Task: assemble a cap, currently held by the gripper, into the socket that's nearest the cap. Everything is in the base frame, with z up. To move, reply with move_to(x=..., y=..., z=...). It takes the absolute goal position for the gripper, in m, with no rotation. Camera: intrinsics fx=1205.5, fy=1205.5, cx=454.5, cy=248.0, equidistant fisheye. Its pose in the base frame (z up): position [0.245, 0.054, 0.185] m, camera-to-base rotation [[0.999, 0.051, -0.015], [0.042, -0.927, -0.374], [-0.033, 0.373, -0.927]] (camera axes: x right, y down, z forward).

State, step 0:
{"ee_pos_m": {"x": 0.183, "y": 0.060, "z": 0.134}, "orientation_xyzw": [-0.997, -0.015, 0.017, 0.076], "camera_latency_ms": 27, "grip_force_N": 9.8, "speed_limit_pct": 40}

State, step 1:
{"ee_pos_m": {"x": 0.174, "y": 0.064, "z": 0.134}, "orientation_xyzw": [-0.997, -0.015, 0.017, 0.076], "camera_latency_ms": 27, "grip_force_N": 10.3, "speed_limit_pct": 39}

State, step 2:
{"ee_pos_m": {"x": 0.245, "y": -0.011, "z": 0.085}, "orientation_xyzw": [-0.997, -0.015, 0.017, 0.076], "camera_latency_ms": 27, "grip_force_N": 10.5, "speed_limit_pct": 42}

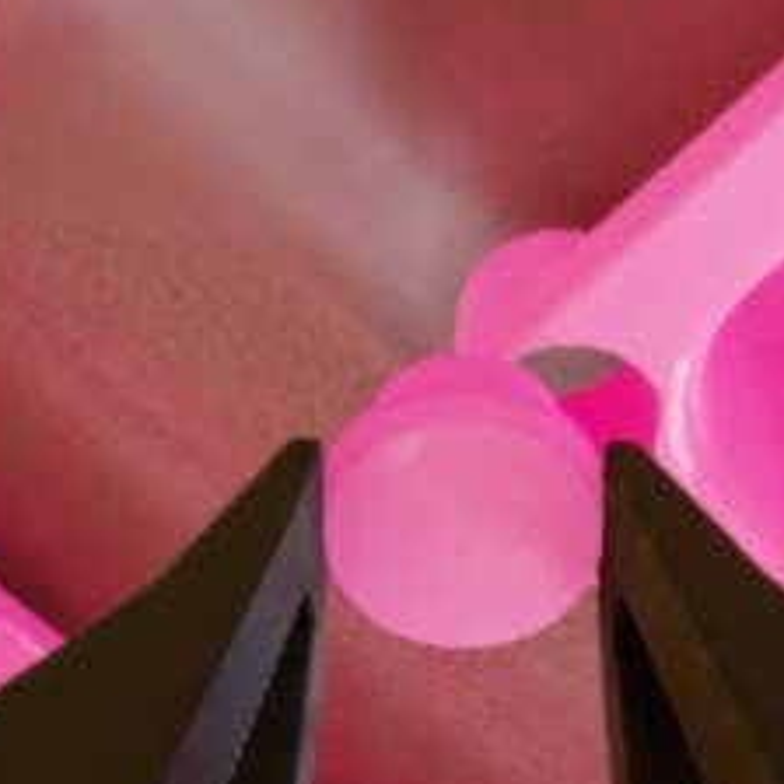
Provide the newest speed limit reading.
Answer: 42%
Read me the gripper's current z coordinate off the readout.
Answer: 0.085
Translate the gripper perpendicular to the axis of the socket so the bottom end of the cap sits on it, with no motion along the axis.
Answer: move_to(x=0.257, y=-0.014, z=0.085)
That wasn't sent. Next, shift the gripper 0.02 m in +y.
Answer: move_to(x=0.245, y=0.009, z=0.085)
